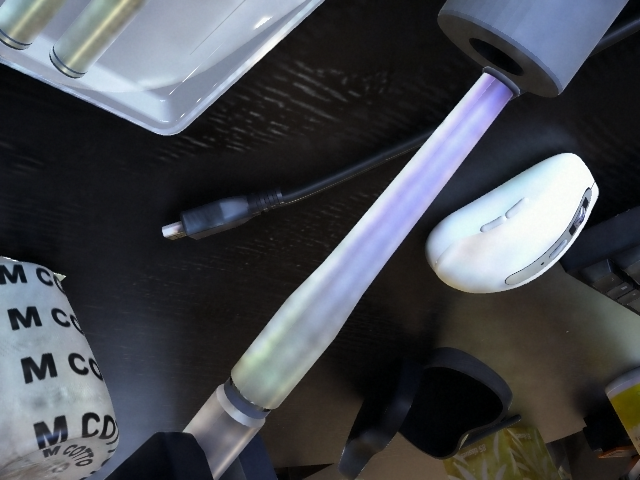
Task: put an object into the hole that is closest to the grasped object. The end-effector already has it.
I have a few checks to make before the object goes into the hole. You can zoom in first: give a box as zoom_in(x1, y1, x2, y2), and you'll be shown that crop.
zoom_in(310, 0, 640, 330)
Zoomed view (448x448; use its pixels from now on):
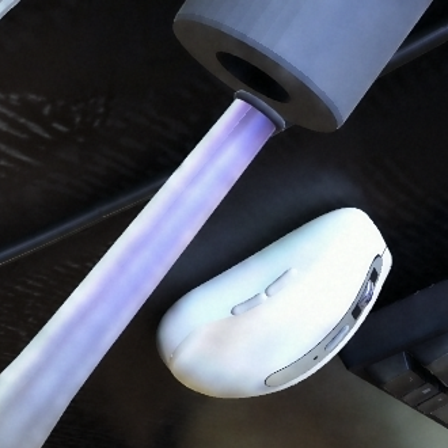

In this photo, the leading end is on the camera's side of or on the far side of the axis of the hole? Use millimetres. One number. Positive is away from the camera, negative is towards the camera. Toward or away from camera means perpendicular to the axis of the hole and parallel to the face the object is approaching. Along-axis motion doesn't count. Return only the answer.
-9.1

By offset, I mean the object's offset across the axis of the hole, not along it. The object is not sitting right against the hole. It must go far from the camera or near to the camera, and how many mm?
Far from the camera, by 9.1 mm.

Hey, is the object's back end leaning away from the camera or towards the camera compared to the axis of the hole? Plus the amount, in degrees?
Away, 1.1 degrees

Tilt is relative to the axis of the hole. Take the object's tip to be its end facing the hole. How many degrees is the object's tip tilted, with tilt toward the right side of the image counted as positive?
3.9°

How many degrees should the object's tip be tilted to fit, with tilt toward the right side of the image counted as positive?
-3.9°
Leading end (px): [262, 107]
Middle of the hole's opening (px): [252, 77]
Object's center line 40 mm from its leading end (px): [23, 403]
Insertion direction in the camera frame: [0.55, -0.81, -0.18]
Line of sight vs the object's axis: 79.6 degrees
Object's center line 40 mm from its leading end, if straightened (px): [42, 420]
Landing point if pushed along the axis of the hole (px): [286, 73]
